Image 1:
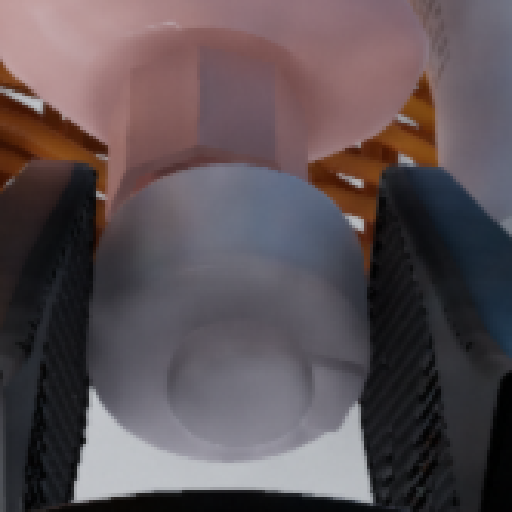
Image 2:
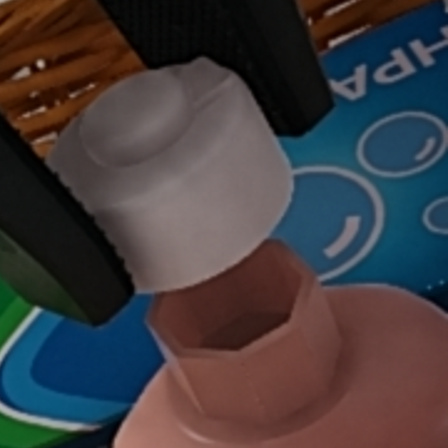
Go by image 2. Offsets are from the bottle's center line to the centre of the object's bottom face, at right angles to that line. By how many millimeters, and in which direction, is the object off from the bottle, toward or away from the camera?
4.9 mm away from the camera
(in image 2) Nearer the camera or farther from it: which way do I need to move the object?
Nearer the camera.
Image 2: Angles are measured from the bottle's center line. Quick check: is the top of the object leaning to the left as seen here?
Yes.
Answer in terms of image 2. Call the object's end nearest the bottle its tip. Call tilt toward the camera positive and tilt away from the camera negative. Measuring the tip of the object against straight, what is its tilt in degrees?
+8°
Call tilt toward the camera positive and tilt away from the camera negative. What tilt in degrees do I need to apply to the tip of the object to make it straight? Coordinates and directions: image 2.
-8°
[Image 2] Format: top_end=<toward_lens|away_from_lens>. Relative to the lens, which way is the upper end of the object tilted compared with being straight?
top_end=away_from_lens
